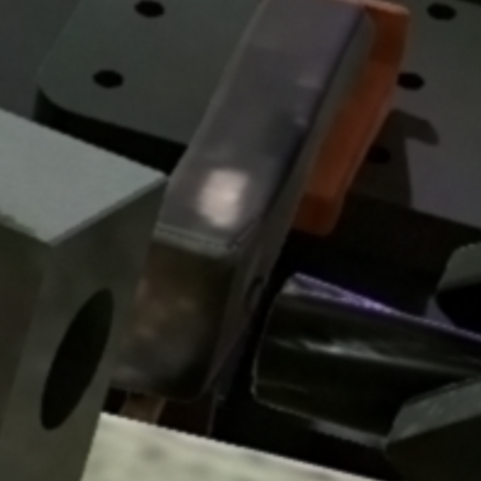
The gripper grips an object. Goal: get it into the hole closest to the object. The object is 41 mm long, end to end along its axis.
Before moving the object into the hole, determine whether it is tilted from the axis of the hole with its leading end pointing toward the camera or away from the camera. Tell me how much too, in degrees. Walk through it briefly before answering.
Leading end at (270,334)
10 mm back along its center line: (352,362)
If it were straight, that would be at (349,366)
The difference has a component of 1.2 px away from the camera
At about 1.81 px/mm, that's 1.2 / 1.81 = 0.7 mm
Its back end leans asin(0.7 / 10) = 4° that way, so its leading end points toward the camera
Final answer: Toward, 4°
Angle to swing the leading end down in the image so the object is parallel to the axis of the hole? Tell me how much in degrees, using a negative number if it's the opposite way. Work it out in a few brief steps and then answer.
Leading end at (270,334)
10 mm back along its center line: (352,362)
If it were straight, that would be at (349,366)
The difference has a component of 5.2 px up in the image
At about 8.75 px/mm, that's 5.2 / 8.75 = 0.6 mm
Its back end leans asin(0.6 / 10) = 3° that way, so its leading end points down in the image
Final answer: -3
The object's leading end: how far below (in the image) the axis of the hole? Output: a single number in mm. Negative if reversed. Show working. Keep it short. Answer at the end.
Leading end at (270,334), hole at (77,359)
Gap along the axis ≈ 19.2 mm
Pushed straight in, it lands at (121,274)
Its miss has a component of 94.7 px up in the image
Scale that way ≈ 8.62 px/mm
Offset = 94.7 / 8.62 = 11.0 mm
Final answer: -11.0
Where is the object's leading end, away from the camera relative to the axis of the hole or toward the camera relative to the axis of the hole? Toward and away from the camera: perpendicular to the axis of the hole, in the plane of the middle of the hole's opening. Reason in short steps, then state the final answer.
Leading end at (270,334), hole at (77,359)
Gap along the axis ≈ 19.2 mm
Pushed straight in, it lands at (121,274)
Its miss has a component of 8.8 px away from the camera
Scale that way ≈ 2.36 px/mm
Offset = 8.8 / 2.36 = 3.7 mm
Final answer: Away
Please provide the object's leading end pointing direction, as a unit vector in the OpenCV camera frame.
[-0.92, -0.31, 0.22]
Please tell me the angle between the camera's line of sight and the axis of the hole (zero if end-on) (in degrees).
74°
